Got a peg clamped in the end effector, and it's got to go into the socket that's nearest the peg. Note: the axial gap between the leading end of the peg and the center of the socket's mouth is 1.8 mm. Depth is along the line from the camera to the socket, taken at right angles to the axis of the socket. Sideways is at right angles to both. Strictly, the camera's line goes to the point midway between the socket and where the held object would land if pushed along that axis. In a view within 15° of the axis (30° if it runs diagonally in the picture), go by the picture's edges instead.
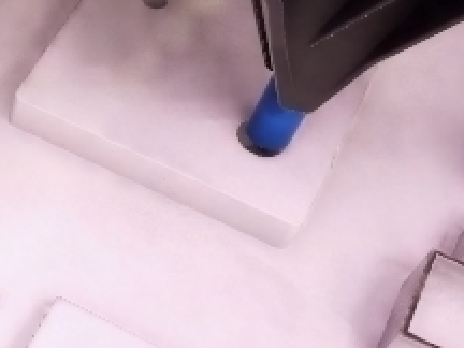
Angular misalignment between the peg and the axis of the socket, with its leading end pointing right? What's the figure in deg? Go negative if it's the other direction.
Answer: 0.0
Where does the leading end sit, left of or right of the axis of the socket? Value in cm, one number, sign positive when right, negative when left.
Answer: 0.11
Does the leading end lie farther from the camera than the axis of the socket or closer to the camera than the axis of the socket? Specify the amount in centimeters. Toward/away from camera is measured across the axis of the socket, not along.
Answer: 0.13 cm farther
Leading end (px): (267, 133)
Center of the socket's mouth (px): (261, 137)
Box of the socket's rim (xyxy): [237, 119, 286, 156]
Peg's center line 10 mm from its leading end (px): (279, 113)
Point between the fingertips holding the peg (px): (287, 90)
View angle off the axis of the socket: 47.0°
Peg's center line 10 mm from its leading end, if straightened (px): (279, 113)
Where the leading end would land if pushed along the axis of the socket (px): (265, 136)
